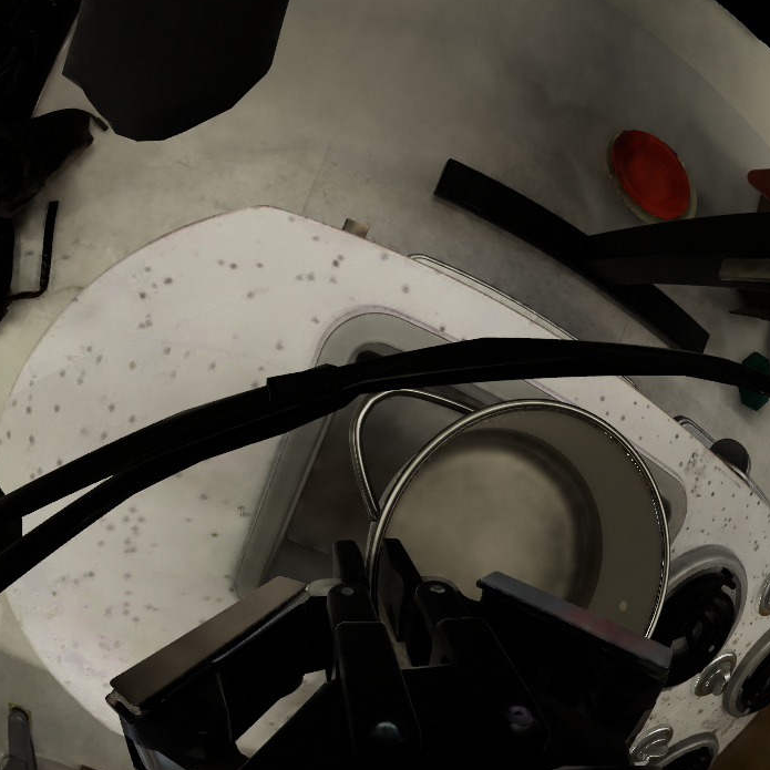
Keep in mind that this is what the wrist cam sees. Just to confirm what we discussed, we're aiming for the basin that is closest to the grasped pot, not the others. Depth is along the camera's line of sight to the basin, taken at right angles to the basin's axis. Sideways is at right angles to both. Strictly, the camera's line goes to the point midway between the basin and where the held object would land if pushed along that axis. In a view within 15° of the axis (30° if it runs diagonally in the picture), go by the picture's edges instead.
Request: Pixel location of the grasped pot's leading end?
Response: [484, 553]

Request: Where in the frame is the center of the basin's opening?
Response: [486, 553]

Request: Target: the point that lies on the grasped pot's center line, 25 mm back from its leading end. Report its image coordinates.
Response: [503, 563]

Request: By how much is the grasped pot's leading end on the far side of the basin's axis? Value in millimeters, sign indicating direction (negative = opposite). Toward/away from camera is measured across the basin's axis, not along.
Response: -24.5

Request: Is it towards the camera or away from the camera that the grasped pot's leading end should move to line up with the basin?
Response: Away

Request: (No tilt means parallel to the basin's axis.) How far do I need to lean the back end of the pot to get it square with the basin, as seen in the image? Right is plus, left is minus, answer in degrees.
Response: -11°

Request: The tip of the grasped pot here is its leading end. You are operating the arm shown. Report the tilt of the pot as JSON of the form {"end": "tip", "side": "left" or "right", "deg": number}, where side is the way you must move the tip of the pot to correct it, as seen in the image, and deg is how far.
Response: {"end": "tip", "side": "right", "deg": 11}

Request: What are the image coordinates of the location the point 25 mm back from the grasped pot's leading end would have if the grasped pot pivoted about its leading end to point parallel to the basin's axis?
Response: [500, 581]

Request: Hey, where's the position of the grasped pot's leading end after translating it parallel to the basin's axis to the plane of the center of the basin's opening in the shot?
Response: [466, 522]

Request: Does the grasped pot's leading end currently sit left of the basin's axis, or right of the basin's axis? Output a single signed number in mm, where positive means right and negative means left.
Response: -1.0

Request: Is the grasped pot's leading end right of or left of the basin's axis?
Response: Left

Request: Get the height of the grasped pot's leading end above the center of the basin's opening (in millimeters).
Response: 34.4

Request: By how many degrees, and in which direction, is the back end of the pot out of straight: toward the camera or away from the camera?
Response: 15°, toward the camera

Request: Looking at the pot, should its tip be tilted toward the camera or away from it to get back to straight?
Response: toward
